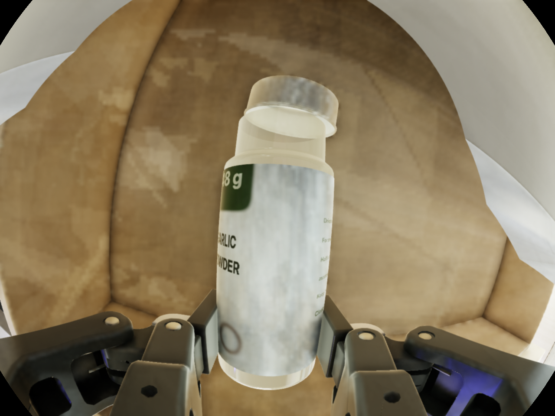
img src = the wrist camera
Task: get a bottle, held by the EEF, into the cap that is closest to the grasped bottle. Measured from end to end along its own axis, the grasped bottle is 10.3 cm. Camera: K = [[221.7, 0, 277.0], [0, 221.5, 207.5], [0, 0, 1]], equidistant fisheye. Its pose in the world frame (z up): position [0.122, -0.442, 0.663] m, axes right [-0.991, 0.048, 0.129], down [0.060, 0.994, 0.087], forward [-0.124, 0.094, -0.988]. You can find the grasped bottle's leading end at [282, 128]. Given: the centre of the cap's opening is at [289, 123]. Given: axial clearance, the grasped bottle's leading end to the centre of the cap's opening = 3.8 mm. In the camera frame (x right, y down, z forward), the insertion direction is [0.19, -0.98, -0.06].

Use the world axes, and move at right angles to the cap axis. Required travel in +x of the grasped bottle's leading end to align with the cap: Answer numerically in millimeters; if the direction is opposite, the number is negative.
-3
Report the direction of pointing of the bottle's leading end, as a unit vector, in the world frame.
[-0.13, -0.98, -0.12]
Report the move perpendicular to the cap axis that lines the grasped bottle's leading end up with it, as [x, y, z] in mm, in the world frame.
[-3.1, 0.8, -3.4]
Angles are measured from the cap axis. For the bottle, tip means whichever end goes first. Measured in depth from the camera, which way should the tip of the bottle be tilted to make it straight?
Toward the camera
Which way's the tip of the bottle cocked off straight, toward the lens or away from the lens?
Away
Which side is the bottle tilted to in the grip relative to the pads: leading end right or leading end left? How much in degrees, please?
0°
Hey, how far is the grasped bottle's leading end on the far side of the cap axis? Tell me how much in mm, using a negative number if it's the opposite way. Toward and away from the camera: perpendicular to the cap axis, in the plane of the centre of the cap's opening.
-4
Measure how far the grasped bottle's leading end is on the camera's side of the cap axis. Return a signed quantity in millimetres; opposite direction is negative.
4
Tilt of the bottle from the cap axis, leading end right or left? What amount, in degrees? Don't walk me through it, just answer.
left, 7°
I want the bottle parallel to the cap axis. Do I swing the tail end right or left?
left
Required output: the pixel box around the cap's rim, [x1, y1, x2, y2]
[245, 104, 334, 138]
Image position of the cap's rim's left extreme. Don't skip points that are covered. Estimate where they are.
[245, 116]
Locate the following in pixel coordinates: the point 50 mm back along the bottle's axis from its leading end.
[273, 251]
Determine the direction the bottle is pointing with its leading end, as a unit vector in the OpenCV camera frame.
[0.07, -1.00, 0.04]
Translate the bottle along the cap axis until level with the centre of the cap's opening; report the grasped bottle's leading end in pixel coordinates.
[283, 119]
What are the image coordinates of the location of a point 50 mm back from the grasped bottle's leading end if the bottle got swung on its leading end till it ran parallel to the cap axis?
[259, 246]
